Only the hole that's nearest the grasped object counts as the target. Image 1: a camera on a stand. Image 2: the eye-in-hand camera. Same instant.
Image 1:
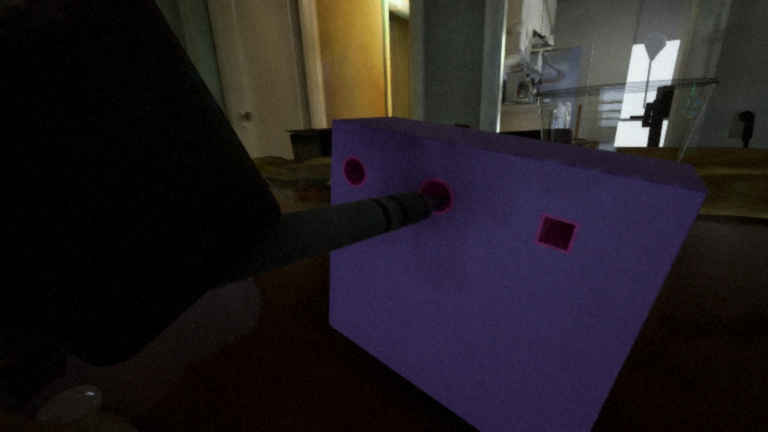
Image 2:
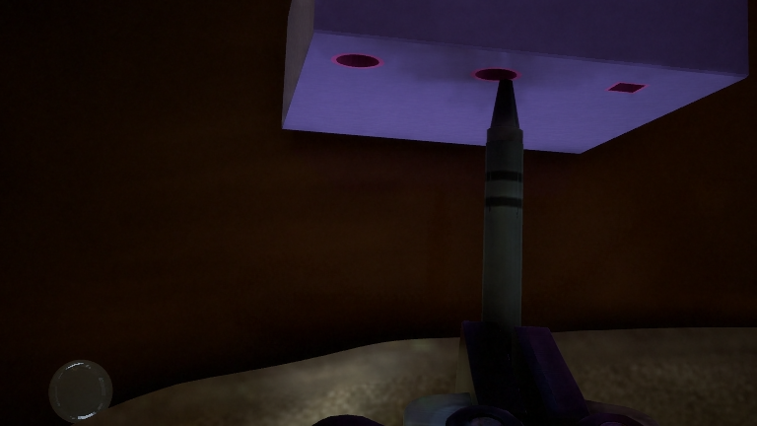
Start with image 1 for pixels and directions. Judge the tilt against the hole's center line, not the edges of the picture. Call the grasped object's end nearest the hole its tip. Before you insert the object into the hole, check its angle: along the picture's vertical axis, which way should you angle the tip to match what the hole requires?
Up
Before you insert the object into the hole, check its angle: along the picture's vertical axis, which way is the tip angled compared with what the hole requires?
Down
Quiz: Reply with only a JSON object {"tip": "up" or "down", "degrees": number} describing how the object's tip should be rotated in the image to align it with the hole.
{"tip": "up", "degrees": 5}
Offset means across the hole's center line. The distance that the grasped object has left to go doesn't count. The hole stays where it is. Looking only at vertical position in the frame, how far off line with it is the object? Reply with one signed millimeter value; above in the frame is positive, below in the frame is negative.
-1.6 mm
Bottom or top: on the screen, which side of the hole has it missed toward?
bottom
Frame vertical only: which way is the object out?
Toward the bottom
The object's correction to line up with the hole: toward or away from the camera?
Away
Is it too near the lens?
Yes
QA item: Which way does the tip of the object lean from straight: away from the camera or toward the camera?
The tip leans 2° away from the camera.
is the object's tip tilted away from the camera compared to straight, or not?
yes
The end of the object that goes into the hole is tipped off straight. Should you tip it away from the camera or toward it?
toward
